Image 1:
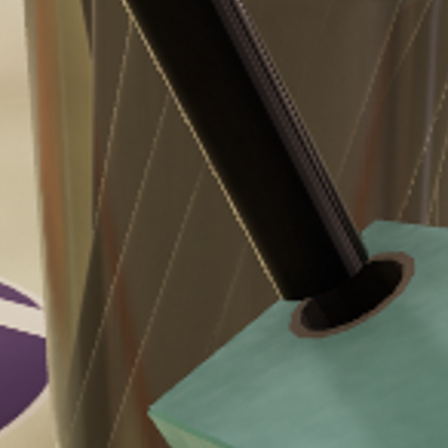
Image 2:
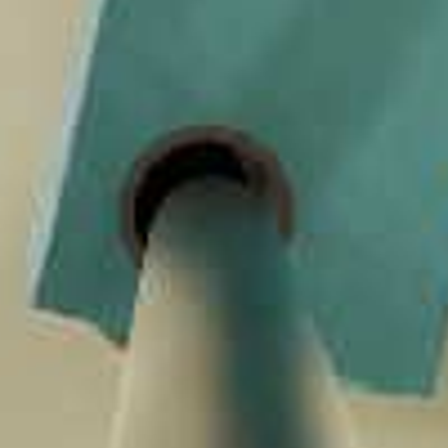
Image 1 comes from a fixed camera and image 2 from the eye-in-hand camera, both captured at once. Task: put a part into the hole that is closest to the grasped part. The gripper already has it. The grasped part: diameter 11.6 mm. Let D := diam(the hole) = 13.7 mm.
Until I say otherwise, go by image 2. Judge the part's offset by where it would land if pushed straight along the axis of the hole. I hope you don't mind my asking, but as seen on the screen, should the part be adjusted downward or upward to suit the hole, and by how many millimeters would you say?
Upward, 2.1 mm
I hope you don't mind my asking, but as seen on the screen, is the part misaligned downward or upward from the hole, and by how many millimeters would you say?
Downward, 2.1 mm
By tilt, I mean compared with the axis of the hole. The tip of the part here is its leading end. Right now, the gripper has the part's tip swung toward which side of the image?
Right
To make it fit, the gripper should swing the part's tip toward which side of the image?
Left
